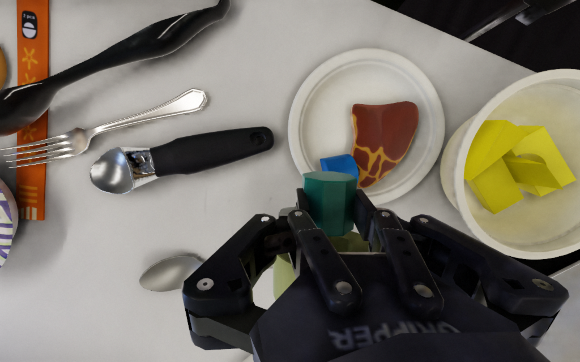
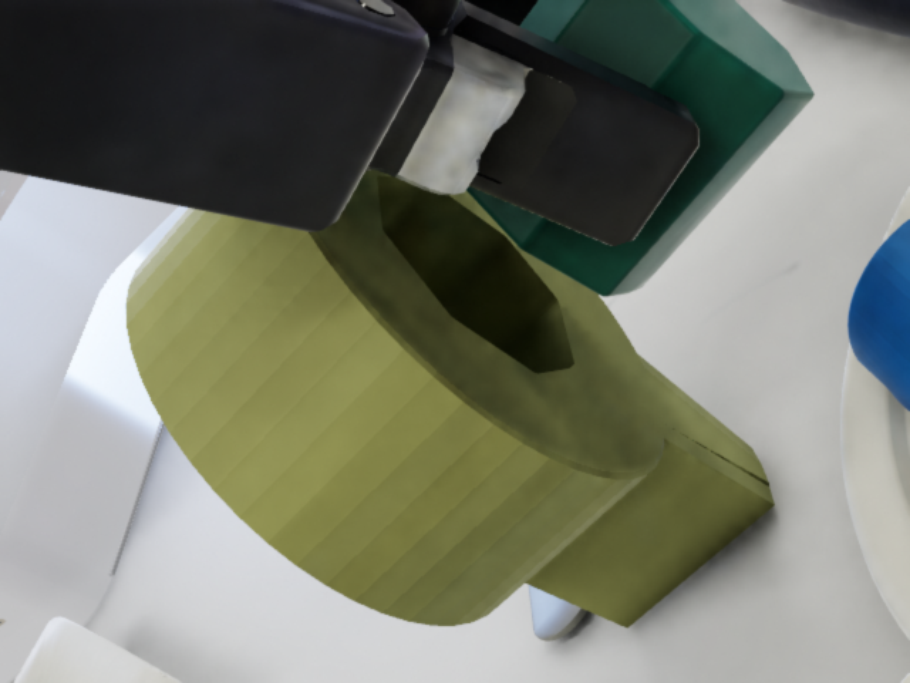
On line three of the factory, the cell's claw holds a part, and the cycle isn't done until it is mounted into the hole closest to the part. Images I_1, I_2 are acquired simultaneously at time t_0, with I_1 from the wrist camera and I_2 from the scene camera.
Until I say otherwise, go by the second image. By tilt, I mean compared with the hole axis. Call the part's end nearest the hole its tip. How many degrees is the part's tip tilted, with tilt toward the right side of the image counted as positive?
5°
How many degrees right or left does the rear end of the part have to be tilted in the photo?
5° right.
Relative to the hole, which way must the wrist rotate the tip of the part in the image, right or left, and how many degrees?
Left, 5 degrees
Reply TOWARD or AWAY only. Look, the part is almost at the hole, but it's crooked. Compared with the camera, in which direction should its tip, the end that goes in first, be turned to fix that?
TOWARD
